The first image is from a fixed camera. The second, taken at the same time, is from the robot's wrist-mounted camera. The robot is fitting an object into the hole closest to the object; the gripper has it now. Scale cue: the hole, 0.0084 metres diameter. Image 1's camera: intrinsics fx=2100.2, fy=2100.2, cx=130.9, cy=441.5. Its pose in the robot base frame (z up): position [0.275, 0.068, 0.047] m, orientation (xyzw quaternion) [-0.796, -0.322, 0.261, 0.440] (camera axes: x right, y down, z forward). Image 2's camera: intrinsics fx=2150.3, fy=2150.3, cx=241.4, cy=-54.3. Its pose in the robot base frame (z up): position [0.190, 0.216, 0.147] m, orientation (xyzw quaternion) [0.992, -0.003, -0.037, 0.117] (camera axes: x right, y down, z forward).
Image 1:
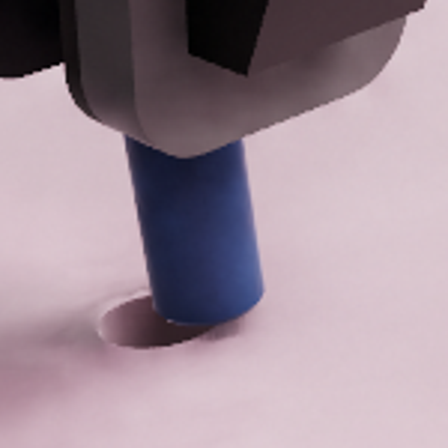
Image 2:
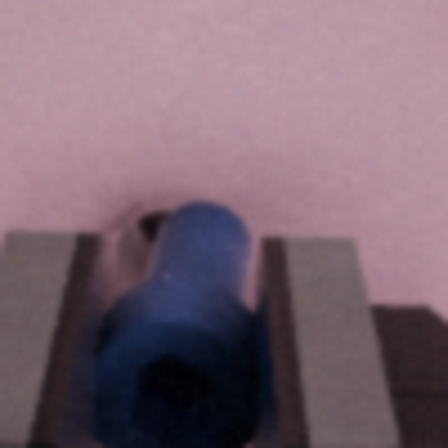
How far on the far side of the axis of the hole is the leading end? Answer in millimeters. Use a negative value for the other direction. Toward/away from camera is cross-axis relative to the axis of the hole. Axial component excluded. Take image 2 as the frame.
-2.8
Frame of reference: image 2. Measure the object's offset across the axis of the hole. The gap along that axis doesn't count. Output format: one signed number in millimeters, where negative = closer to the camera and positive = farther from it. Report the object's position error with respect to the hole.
-2.8
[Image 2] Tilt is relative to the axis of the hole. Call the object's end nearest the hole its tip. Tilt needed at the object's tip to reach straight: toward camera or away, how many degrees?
Away, 2°
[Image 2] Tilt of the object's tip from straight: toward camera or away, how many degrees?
Toward, 2°
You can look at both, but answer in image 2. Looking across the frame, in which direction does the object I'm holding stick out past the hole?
To the right.
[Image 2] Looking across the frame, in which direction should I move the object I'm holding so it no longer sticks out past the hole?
To the left.
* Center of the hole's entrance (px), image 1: (158, 318)
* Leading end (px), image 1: (209, 302)
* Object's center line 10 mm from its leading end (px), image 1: (188, 168)
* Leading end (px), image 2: (204, 244)
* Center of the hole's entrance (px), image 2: (166, 262)
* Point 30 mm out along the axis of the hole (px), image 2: (119, 429)
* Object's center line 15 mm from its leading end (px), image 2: (186, 327)
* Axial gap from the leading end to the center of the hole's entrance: 1.2 mm
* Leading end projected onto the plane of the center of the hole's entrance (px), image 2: (205, 239)
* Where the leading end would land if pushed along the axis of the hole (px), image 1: (211, 318)
